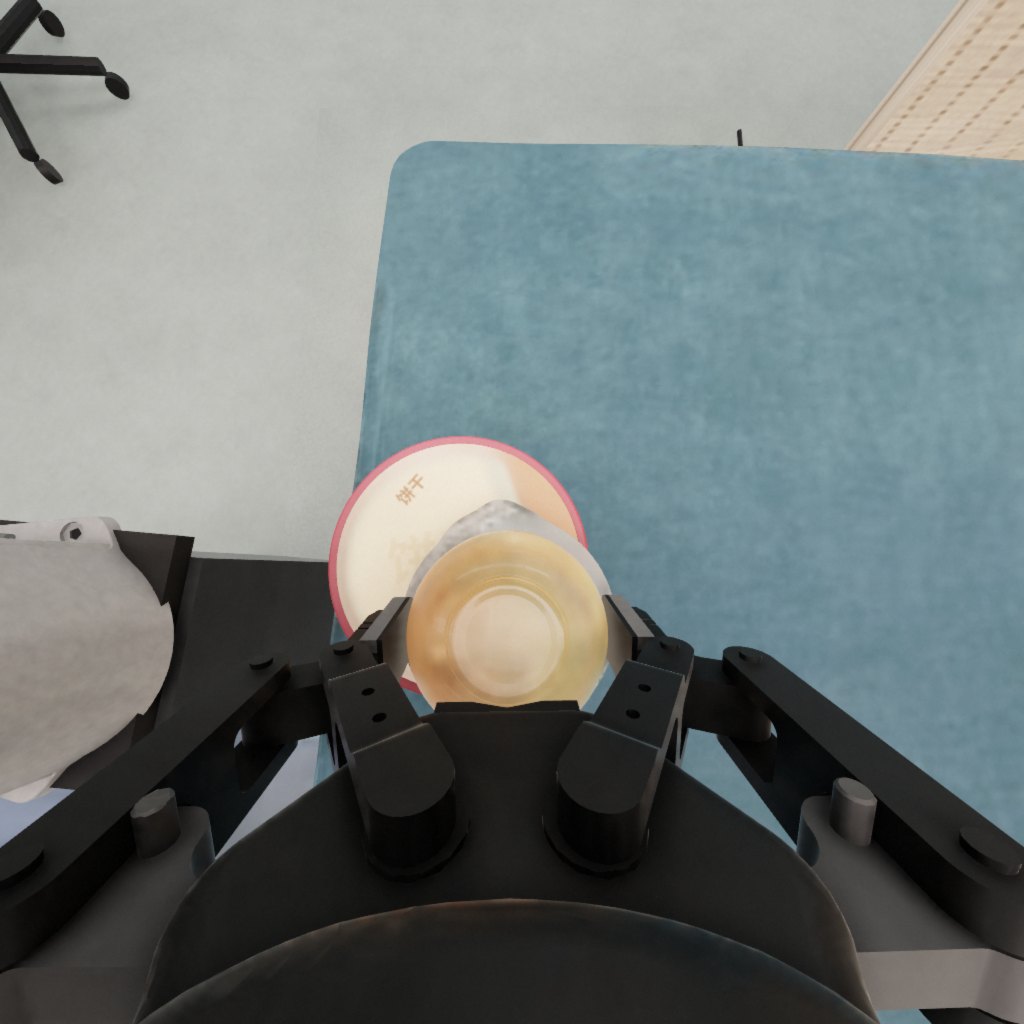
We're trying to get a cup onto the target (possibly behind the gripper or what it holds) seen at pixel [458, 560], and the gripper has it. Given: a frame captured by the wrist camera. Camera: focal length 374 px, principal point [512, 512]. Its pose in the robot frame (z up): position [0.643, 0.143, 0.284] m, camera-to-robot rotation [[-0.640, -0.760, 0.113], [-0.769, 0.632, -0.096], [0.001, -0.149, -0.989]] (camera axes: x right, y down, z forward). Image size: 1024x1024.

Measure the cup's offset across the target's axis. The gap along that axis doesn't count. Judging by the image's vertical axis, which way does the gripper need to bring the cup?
Up
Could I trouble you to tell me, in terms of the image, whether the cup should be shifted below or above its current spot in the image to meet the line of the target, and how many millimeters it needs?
Above, 21 mm
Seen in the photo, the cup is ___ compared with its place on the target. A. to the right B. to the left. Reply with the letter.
A
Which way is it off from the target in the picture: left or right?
Right
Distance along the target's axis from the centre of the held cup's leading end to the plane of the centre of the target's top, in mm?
Unclear when looking along the axis: roughly 0 to 15 mm. A look from the side would help.
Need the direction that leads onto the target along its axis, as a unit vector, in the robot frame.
[0.00, 0.00, -1.00]
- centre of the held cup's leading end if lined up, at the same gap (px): [456, 560]
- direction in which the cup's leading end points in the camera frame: [0.00, 0.19, 0.98]
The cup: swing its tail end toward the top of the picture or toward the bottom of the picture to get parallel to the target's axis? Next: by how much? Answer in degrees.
down, 2.4 degrees
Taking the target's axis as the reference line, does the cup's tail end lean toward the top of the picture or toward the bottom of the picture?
up
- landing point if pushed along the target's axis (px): [507, 608]
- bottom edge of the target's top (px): [455, 700]
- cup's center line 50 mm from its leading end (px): [505, 620]
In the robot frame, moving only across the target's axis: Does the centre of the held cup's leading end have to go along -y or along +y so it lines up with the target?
+y
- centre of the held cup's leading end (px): [507, 609]
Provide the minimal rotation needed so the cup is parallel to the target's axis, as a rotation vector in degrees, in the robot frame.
[-2, -2, 0]
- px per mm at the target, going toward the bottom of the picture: 2.2
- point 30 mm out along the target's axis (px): [447, 559]
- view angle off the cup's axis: 3.7 degrees
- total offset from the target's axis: 31 mm
